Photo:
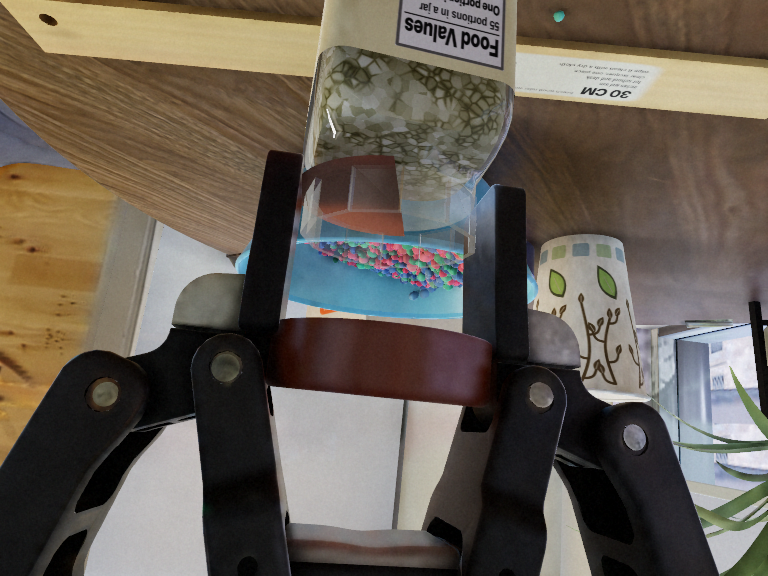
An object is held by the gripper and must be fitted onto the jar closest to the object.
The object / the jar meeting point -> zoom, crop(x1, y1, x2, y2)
crop(190, 100, 550, 460)
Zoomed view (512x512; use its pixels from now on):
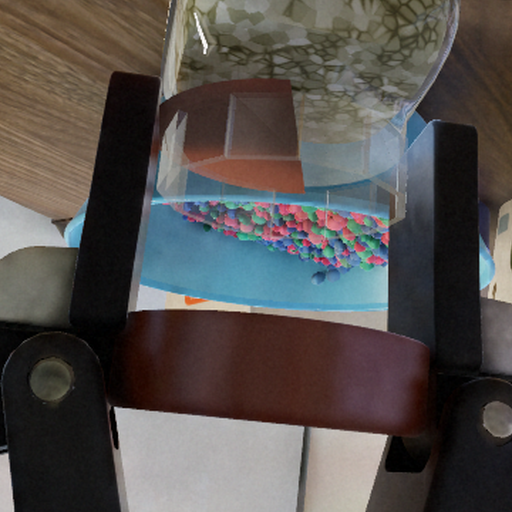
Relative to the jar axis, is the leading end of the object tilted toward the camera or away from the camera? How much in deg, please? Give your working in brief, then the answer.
If it were straight, the object would be seen about 81° from end-on
It's seen about 83° from end-on
Its tail end leans 83 - 81 = 2° away from the camera, so its leading end points toward the camera
Answer: toward, 2°
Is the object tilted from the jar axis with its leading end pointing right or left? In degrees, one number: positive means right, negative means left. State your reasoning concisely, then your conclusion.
Leading end at x=271, y=335
10 mm back along its center line: x=265, y=406
If it were straight, that would be at x=265, y=406
The difference has a component of 0.7 px left
At about 7.08 px/mm, that's 0.7 / 7.08 = 0.1 mm
Its tail end leans asin(0.1 / 10) = 1° that way, so its leading end points right
Answer: +1
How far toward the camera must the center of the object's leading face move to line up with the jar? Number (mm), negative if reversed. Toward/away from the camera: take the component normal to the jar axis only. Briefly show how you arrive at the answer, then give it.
Leading end at x=271, y=335, jar at x=282, y=203
Gap along the axis ≈ 21.3 mm
Pushed straight on, it lands at x=283, y=196
Its miss has a component of 7.4 px toward the camera
Scale that way ≈ 2.16 px/mm
Offset = 7.4 / 2.16 = 3.4 mm
Answer: -3.4
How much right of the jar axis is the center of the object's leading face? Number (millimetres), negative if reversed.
+0.1
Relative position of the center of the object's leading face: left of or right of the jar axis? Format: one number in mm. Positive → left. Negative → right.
-0.1
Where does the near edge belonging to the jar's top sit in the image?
x=287, y=155
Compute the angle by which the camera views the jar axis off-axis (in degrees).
71°
